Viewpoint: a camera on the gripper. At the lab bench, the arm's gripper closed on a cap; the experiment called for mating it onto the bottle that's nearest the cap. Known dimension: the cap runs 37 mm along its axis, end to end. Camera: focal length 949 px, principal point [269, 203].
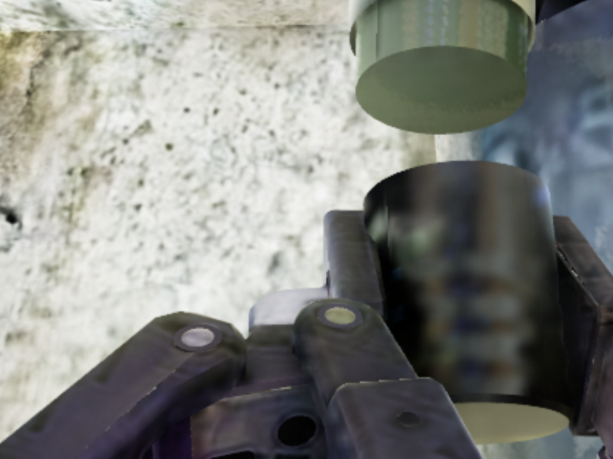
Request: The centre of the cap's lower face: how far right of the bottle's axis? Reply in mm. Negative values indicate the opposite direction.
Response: +2.5
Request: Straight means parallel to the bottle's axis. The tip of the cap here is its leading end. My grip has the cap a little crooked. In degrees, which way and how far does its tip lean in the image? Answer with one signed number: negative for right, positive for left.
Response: 4°
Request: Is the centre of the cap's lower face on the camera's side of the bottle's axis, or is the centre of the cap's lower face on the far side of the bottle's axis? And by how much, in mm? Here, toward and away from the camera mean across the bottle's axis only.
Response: far side, 12.9 mm
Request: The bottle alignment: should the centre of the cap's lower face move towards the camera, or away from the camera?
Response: towards
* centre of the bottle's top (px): [439, 93]
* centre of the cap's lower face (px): [454, 203]
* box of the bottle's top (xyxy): [354, 45, 527, 134]
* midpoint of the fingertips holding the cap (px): [443, 261]
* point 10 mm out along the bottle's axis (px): [439, 148]
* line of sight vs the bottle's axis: 59°
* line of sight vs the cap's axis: 65°
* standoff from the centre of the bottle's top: 13.7 mm
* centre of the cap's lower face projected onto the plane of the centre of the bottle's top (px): [454, 132]
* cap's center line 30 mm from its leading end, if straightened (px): [454, 378]
